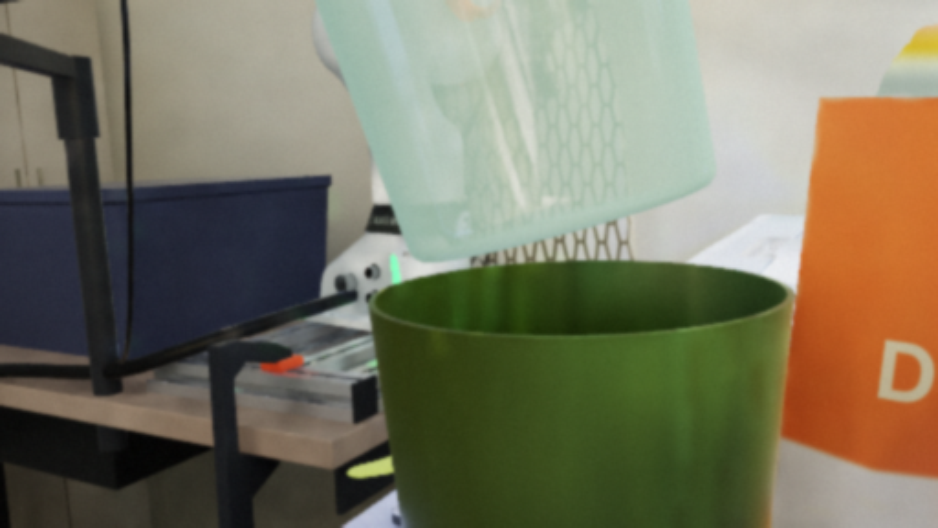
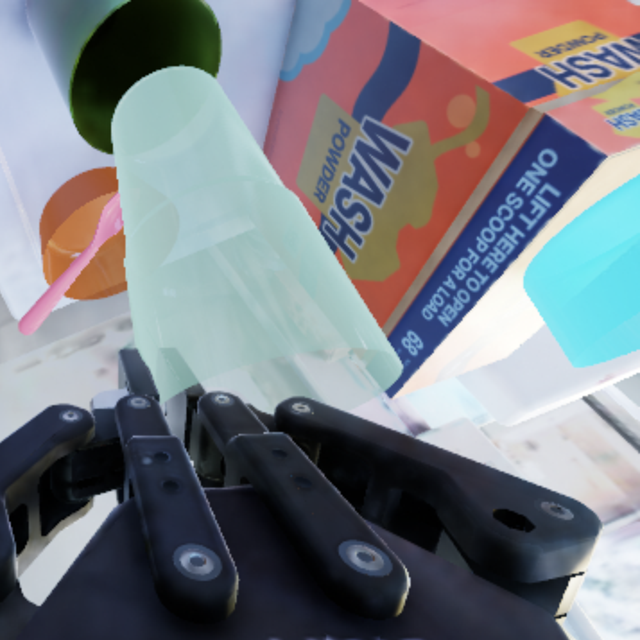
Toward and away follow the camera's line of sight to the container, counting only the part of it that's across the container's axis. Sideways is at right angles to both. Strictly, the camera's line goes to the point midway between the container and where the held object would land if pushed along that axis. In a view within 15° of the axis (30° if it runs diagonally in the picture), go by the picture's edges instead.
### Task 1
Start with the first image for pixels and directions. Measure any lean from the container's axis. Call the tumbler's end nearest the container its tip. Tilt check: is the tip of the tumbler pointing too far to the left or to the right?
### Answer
right
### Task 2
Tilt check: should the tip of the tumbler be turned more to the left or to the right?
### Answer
left
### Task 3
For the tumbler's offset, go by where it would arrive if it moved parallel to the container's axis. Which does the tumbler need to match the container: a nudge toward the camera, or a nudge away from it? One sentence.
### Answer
It needs a nudge away from the camera.
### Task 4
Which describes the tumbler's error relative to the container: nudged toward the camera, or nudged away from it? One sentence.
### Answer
It's nudged toward the camera.
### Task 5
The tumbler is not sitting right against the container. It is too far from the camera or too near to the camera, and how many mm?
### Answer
Too near to the camera, by 12.4 mm.
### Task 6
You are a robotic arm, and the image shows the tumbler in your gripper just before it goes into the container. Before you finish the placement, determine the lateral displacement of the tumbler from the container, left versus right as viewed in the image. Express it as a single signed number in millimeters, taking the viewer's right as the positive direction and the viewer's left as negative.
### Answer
-1.7 mm
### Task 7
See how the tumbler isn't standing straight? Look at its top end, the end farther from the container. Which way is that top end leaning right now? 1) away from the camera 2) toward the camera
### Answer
1
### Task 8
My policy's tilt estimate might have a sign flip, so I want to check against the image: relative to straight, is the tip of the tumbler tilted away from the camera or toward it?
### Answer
The tip is tilted toward the camera.
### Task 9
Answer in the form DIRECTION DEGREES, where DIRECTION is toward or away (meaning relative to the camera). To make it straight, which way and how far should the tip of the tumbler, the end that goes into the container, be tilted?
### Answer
away 2
